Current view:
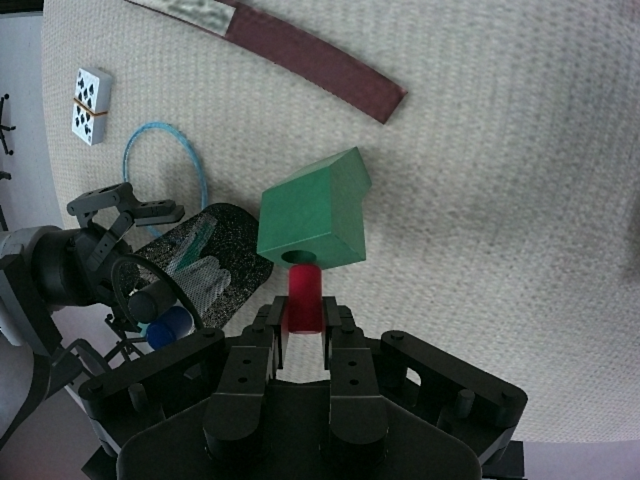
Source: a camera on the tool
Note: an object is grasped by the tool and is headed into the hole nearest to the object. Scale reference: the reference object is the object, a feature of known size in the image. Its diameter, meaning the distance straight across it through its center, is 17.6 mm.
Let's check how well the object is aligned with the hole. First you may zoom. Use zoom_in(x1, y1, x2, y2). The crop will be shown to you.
zoom_in(220, 210, 350, 340)
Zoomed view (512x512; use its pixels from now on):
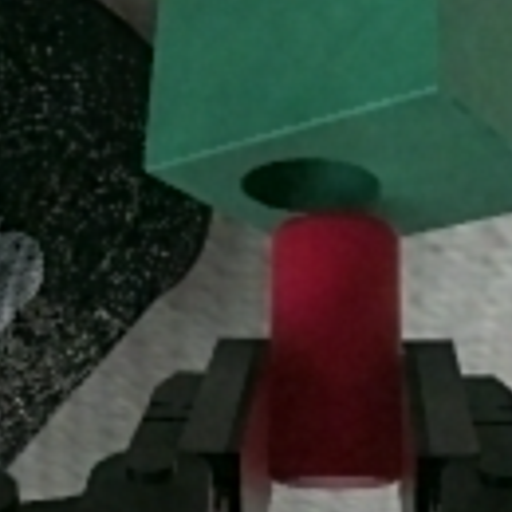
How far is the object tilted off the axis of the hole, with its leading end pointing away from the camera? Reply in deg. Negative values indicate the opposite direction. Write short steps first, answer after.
If it were straight, the object would be seen about 69° from end-on
It's seen about 70° from end-on
Its tail end leans 70 - 69 = 1° away from the camera, so its leading end points toward the camera
So: -1
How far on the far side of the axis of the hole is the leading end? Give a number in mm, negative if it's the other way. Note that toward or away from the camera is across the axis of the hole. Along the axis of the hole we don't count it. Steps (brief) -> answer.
Leading end at (335, 229), hole at (310, 187)
Gap along the axis ≈ 3.0 mm
Pushed straight in, it lands at (335, 209)
Its miss has a component of 22.4 px away from the camera
Scale that way ≈ 2.8 px/mm
Offset = 22.4 / 2.8 = 8.0 mm
So: 8.0
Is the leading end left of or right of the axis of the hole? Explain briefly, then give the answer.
Leading end at (335, 229), hole at (310, 187)
Gap along the axis ≈ 3.0 mm
Pushed straight in, it lands at (335, 209)
Its miss has a component of 25.4 px right
Scale that way ≈ 7.43 px/mm
Offset = 25.4 / 7.43 = 3.4 mm
So: right
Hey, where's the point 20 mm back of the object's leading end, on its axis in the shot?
(335, 372)
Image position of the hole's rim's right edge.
(381, 188)
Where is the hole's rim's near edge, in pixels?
(310, 158)
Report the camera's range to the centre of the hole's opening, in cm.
15.8 cm
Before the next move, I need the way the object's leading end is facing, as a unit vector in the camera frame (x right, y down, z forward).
[-0.02, -0.91, 0.42]
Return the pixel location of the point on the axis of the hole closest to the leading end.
(310, 207)
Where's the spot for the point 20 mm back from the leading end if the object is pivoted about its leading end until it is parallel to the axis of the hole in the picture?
(334, 372)
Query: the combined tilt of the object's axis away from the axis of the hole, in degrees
1
